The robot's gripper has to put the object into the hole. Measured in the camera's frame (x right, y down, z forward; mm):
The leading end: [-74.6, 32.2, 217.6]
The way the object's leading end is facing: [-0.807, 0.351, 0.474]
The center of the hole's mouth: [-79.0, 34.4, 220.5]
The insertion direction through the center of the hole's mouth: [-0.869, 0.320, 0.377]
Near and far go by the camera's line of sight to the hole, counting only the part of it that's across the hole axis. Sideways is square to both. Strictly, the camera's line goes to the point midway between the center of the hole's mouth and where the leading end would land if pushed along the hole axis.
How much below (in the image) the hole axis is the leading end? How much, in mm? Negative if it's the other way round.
-1
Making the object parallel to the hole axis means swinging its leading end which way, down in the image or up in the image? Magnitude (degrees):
3° up
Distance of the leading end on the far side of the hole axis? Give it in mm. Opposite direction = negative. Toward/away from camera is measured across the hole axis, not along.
-1
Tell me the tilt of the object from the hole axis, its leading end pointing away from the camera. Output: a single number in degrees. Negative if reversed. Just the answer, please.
+6
